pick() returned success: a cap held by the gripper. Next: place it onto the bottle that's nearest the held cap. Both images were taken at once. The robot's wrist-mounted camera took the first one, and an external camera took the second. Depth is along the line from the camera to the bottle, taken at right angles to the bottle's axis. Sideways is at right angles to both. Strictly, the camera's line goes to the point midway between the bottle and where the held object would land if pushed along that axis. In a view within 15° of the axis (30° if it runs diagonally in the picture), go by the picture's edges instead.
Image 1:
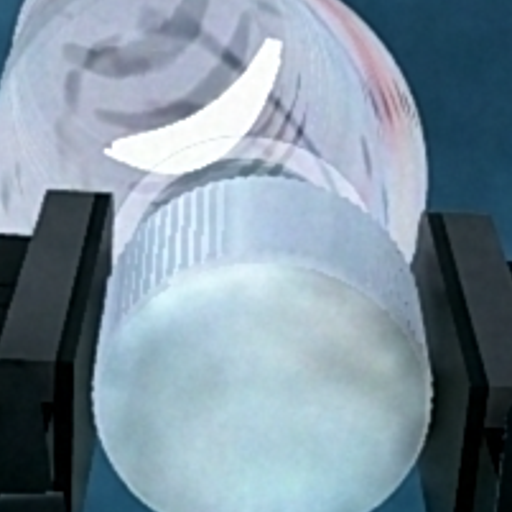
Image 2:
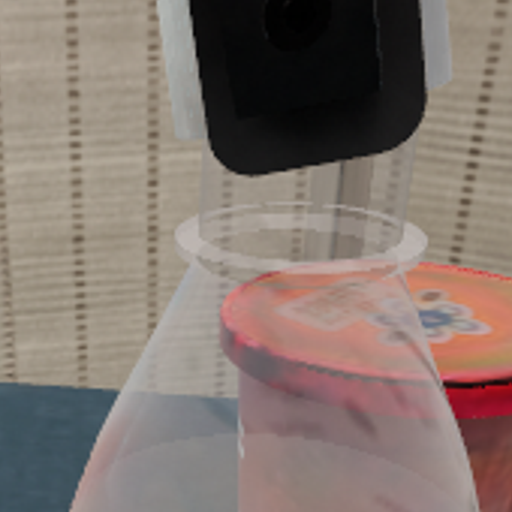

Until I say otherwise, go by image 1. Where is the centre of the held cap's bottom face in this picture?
[261, 318]

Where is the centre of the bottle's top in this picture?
[242, 277]

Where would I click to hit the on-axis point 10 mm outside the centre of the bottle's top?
[252, 302]

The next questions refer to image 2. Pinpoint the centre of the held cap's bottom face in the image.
[308, 110]

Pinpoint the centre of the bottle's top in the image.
[298, 230]

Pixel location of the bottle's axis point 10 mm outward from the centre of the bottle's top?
[306, 152]

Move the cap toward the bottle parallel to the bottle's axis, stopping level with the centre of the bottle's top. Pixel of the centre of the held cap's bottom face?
[296, 231]

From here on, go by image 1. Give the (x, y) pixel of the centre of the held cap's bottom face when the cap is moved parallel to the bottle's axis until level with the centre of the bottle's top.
[245, 278]

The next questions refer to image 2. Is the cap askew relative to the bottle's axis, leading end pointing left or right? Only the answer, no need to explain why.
right

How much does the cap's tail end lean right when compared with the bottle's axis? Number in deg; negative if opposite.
-12

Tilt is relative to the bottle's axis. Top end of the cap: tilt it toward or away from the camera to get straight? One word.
toward

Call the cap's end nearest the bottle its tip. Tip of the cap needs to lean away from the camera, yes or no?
Yes

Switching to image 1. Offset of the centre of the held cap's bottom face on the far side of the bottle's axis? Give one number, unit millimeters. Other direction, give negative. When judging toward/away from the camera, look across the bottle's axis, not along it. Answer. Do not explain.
0

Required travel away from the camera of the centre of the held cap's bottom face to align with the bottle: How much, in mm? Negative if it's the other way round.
0
